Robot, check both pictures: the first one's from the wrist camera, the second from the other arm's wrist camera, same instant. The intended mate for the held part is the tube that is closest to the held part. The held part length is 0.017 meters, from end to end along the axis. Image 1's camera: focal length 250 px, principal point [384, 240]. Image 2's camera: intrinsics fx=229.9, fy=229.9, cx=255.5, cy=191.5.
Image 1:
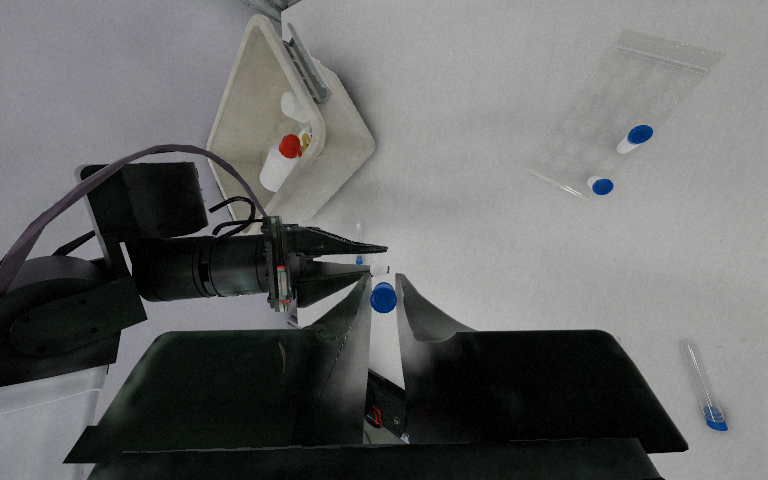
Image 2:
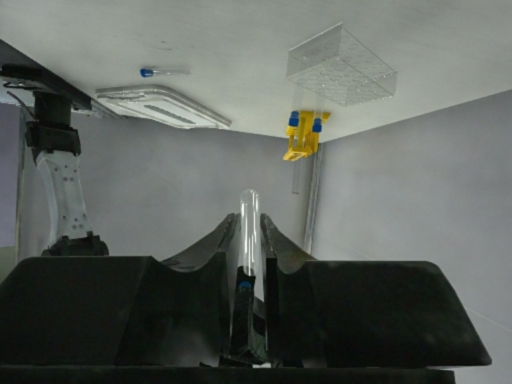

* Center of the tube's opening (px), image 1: [378, 269]
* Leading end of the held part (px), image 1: [383, 291]
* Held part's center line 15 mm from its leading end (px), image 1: [383, 299]
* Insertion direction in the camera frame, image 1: [0.02, -0.06, 1.00]
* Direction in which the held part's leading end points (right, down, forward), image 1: [0.01, -0.07, 1.00]
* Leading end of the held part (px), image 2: [245, 286]
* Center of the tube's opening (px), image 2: [251, 268]
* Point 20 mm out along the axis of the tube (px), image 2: [251, 282]
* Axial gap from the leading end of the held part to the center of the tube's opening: 33.6 mm
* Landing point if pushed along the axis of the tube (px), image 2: [243, 264]
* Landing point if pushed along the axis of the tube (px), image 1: [384, 278]

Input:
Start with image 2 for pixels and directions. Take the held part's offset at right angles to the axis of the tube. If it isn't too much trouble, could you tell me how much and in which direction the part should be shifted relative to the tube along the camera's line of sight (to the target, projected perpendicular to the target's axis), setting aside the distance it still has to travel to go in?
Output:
4.2 mm toward the camera

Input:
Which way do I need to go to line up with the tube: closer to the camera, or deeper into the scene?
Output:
Closer to the camera.

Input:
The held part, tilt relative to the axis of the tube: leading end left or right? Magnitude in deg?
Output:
Hard to tell from this view: probably between 21.0° left and 8.0° right. I'd look again from closer, or from another side.

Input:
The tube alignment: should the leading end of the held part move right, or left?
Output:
Right

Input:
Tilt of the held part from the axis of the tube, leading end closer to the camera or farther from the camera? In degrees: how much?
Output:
Hard to tell from this view: somewhere between 9.0° closer and 20.0° farther. I'd look again from closer, or from another side.

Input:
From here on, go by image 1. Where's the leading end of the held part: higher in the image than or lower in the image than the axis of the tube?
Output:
Lower

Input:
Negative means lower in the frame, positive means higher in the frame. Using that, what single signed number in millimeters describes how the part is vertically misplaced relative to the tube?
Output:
-5.8 mm
